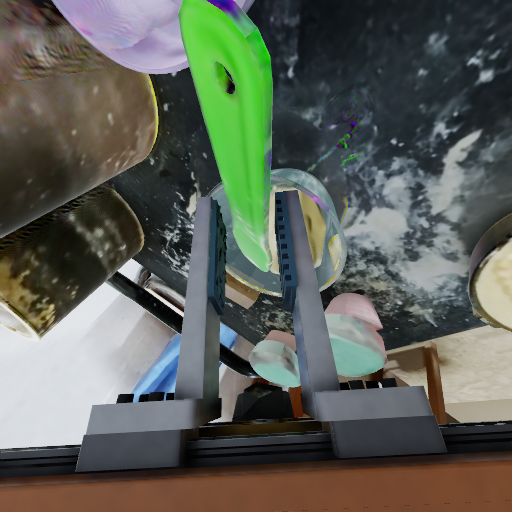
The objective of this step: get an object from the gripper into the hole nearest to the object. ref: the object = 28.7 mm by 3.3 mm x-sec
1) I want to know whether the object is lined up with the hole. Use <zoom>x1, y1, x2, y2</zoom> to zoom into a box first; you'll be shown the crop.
<zoom>190, 180, 330, 320</zoom>
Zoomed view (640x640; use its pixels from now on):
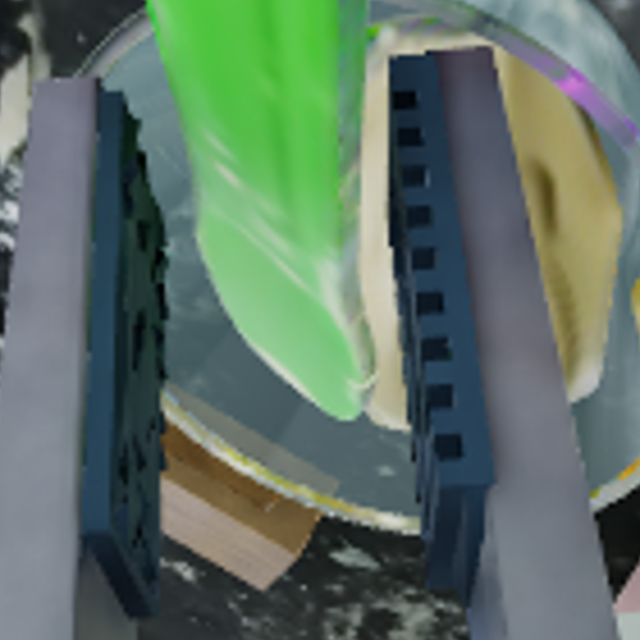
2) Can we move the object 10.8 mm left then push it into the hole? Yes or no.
No. Tilt the object's back end 9.9° right and 2.1° up in the image, pivoting on its leading end. Turn it 12.4° counterclockwise, as seen from its back end. Then make that move, and guide it straight in.
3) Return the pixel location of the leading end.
(295, 375)
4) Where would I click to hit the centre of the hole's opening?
(206, 451)
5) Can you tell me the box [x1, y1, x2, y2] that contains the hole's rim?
[121, 391, 290, 512]
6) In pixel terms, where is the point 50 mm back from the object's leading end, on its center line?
(279, 269)
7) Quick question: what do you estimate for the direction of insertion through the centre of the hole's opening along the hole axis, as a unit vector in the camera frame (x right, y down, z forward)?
[-0.14, 0.30, 0.94]
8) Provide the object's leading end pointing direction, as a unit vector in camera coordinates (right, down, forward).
[0.03, 0.27, 0.96]
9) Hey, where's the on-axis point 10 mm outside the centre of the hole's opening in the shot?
(209, 440)
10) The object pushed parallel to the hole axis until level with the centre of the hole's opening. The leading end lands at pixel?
(261, 446)
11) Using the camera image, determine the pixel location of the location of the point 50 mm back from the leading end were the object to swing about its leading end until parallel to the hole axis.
(354, 255)
